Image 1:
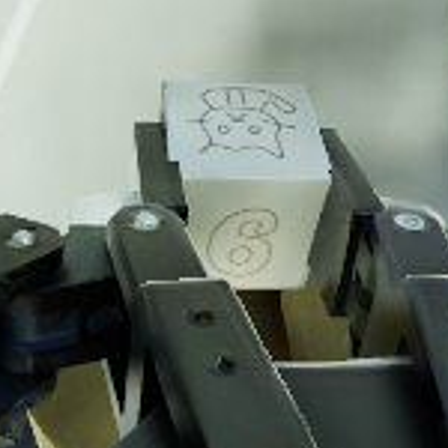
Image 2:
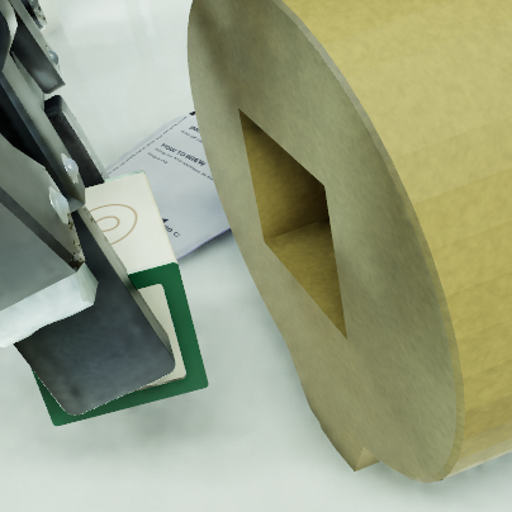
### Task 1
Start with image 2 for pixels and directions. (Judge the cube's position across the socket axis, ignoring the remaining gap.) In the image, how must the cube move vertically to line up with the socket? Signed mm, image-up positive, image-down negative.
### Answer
+2 mm

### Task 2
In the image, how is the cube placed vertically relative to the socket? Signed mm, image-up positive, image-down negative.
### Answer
-2 mm

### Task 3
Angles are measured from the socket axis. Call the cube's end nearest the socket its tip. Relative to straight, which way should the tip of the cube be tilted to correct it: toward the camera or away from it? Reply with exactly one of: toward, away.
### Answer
away

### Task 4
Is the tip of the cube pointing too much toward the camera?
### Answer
Yes

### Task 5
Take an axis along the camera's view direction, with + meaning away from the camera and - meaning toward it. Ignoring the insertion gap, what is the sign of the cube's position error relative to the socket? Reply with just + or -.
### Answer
+

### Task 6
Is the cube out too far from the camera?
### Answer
Yes

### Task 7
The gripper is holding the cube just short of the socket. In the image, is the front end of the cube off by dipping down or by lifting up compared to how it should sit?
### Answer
down

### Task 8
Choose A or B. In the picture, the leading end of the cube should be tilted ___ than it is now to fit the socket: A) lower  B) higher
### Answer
B

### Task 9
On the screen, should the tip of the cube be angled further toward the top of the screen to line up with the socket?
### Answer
Yes
